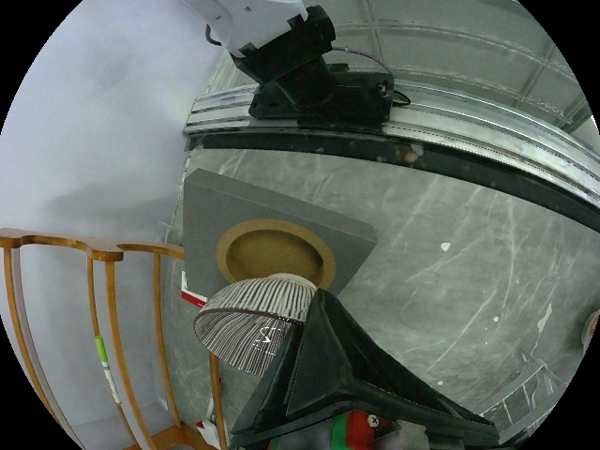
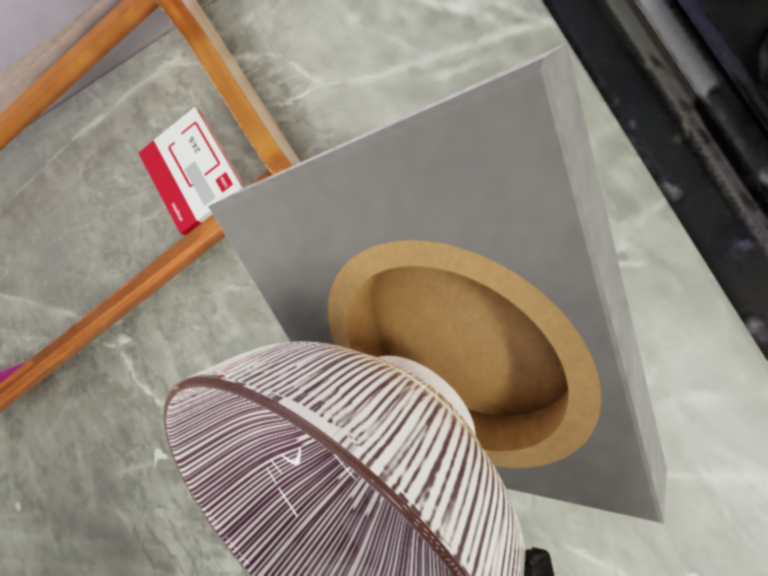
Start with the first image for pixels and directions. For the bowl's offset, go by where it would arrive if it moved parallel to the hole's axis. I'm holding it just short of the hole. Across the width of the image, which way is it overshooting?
To the right.
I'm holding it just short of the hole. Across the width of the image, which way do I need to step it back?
To the left.
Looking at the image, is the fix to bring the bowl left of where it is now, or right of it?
The fix is to bring it left.
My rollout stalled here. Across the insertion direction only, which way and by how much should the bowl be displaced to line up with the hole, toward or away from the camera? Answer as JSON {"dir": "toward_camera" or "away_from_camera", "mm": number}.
{"dir": "toward_camera", "mm": 23}
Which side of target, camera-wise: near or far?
Far.
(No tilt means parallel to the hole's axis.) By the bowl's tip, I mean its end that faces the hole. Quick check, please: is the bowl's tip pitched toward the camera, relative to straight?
No
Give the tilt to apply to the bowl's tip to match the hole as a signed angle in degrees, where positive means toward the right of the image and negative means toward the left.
-6°
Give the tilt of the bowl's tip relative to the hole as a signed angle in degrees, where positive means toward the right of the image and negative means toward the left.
+6°
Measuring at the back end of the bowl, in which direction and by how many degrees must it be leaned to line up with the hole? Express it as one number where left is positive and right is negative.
-6°
